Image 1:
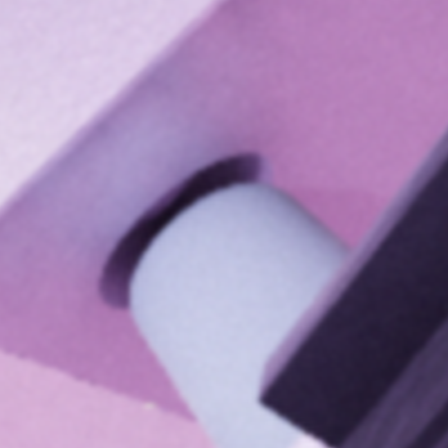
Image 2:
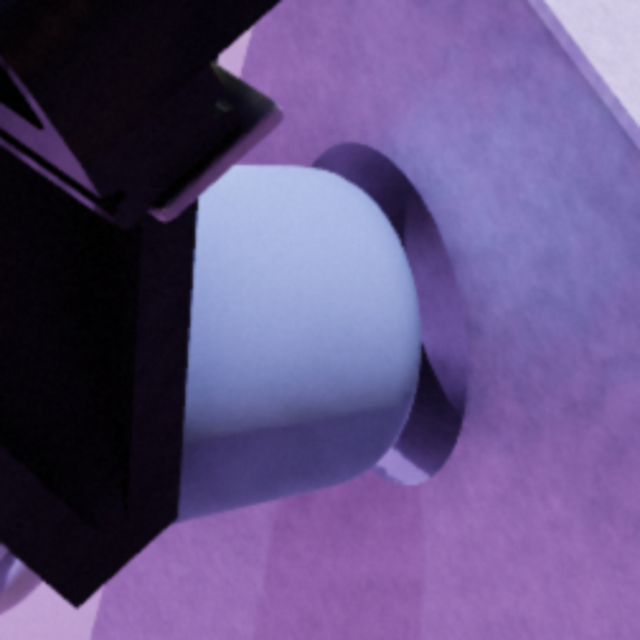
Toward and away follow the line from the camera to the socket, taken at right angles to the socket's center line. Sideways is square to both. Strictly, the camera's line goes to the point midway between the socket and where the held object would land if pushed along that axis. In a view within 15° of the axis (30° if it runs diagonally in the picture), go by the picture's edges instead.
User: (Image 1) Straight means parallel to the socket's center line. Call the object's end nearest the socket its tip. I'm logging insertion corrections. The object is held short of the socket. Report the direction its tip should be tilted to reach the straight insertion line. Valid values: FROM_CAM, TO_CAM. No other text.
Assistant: TO_CAM
